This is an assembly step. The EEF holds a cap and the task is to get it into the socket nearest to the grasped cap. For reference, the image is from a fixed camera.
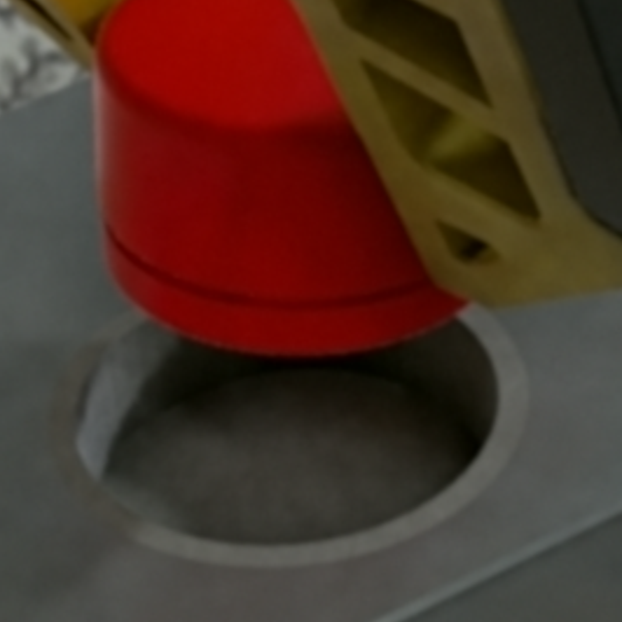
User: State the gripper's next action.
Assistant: Tilt the cap's rear end 4° left and 3° towards the camera, pivoting on its leading end. Shift the cap 2.3 mm left and 5.4 mm towards the camera. Then slide it straight in.
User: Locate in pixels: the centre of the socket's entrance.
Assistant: [283, 399]
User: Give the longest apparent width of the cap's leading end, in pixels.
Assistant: 405
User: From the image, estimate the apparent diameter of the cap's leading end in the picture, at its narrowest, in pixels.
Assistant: 222
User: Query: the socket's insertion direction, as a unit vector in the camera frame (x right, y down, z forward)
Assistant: [0.16, 0.66, 0.74]
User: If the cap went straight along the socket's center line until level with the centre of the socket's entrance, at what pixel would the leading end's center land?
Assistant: [310, 352]
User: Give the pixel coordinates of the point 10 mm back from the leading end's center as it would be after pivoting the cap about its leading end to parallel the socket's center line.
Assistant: [297, 118]
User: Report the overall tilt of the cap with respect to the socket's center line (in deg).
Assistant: 4
